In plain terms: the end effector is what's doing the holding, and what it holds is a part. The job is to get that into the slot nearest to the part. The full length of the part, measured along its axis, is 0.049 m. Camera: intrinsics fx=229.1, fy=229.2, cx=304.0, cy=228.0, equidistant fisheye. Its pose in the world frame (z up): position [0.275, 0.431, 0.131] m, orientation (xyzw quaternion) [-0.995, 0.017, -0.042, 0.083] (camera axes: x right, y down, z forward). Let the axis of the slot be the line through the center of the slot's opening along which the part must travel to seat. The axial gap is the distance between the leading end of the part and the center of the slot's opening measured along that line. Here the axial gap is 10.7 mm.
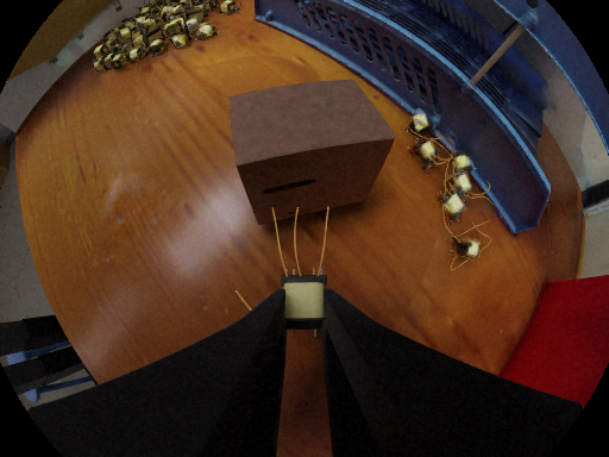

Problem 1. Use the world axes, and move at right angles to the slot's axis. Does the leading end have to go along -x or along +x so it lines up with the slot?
-x
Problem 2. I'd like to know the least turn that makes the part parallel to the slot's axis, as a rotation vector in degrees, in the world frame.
[-2, 3, 14]
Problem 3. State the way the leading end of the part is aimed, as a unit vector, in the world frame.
[0.05, 0.98, -0.21]
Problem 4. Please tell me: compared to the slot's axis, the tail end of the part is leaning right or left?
left
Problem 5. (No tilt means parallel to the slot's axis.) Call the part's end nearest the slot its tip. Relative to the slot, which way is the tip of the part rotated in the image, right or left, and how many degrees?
Right, 15 degrees
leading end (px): [300, 207]
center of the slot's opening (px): [289, 186]
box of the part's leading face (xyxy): [273, 206, 328, 208]
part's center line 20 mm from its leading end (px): [300, 256]
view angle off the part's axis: 63°
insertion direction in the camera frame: [-0.26, -0.89, 0.38]
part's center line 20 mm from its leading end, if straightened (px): [314, 254]
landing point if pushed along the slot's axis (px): [293, 185]
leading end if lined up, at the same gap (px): [295, 208]
